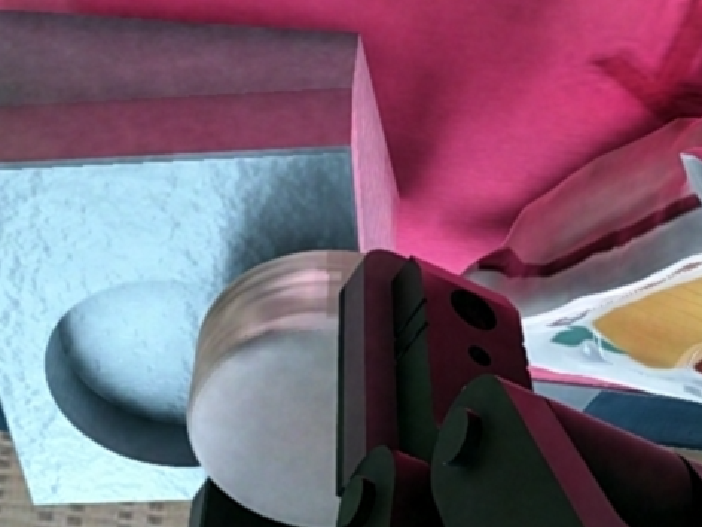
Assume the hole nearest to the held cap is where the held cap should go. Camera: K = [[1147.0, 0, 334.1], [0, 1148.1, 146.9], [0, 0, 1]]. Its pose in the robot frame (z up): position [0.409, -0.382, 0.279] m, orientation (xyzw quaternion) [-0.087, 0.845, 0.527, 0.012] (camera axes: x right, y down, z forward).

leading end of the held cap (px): [333, 356]
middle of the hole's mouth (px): [172, 378]
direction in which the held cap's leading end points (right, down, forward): [0.03, -0.53, 0.85]
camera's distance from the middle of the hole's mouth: 19.4 cm
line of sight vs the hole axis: 44.6°
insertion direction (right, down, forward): [0.03, -0.53, 0.84]
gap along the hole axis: 10.2 mm
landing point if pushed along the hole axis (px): [334, 311]

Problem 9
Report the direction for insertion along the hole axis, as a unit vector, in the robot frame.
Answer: [0.00, 0.52, -0.85]

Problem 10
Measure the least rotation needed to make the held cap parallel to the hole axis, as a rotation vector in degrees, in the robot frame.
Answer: [-1, 0, 0]

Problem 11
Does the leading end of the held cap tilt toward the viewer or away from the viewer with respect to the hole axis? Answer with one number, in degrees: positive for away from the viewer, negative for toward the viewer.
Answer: 0.6

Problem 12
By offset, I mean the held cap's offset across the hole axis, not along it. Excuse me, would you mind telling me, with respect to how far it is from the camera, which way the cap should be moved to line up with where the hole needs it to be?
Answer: Farther from the camera

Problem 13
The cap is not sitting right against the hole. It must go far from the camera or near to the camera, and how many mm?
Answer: Far from the camera, by 18.2 mm.
